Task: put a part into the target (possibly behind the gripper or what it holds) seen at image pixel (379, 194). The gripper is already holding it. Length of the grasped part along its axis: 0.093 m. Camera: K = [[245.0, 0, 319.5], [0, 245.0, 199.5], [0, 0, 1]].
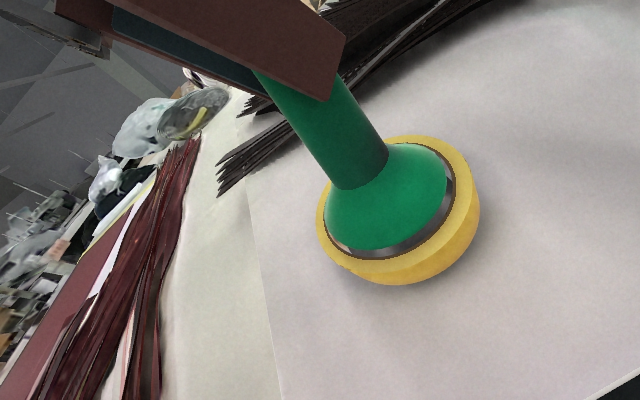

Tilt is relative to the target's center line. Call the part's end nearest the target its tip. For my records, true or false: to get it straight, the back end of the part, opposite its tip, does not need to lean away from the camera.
True
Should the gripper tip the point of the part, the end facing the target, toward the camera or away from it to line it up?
Away from it
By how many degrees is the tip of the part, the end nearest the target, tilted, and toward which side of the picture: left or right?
1.9° to the left
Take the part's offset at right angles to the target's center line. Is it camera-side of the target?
Yes.
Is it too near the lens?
Yes
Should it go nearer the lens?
No
